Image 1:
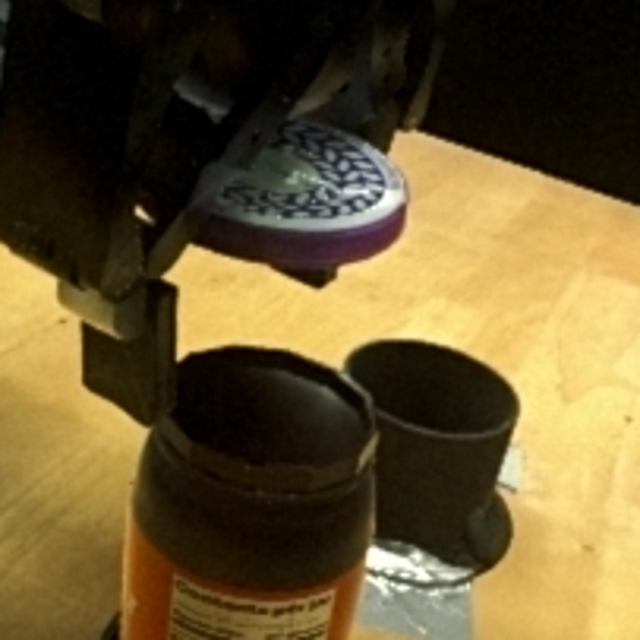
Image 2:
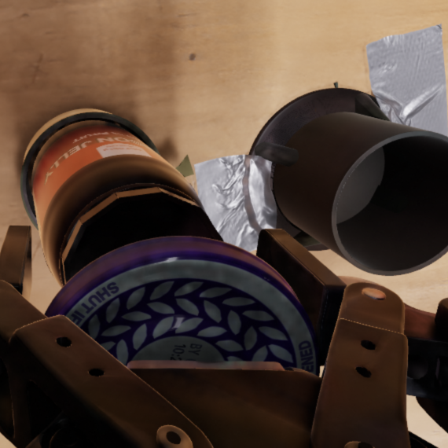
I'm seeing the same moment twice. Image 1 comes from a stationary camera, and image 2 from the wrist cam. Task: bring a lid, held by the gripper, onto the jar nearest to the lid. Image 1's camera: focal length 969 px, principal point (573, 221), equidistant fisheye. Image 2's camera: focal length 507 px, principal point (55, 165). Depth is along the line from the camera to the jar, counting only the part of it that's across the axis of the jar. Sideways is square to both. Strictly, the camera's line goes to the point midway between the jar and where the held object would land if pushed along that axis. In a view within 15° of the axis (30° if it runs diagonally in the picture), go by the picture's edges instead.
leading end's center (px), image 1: (267, 193)
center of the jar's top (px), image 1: (270, 401)
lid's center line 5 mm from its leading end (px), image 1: (270, 173)
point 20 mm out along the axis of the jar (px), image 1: (281, 335)
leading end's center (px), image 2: (170, 360)
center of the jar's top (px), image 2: (146, 271)
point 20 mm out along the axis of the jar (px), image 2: (162, 299)
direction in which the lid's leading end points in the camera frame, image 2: [0.00, -0.28, 0.96]
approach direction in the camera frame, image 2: [-0.09, -0.24, 0.97]
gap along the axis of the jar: 59.8 mm
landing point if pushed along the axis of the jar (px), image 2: (118, 258)
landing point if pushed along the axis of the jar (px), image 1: (231, 408)
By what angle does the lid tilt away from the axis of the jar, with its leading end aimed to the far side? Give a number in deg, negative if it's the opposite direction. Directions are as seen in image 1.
6
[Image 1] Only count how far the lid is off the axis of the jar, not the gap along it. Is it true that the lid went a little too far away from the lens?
No
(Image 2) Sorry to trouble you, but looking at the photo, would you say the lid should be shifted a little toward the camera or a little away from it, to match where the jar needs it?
away
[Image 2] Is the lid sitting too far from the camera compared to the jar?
No
